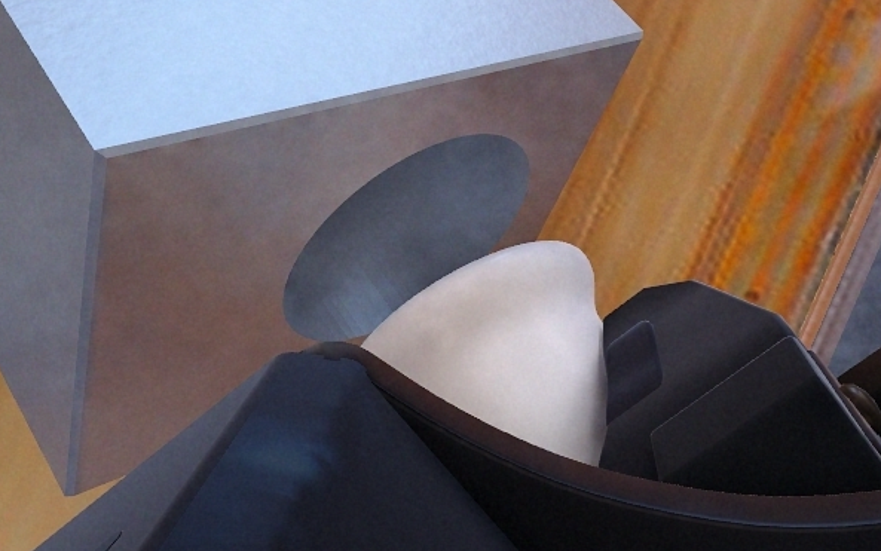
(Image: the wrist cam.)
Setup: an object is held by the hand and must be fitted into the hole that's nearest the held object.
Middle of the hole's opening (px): (411,243)
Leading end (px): (463,322)
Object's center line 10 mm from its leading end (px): (509,398)
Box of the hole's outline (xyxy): [283, 133, 528, 341]
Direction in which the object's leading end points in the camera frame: [-0.49, -0.79, 0.38]
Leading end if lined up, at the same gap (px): (453,299)
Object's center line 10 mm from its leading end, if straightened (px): (515,392)
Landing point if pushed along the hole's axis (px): (422,269)
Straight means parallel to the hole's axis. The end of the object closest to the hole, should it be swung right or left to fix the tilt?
It should be swung left.
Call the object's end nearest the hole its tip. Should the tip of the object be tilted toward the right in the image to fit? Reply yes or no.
no
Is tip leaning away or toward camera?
toward
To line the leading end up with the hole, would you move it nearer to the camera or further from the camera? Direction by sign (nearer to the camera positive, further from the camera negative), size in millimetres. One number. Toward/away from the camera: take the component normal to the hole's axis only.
7
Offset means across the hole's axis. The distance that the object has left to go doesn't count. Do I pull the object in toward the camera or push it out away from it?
Pull it in toward the camera, 7 mm.
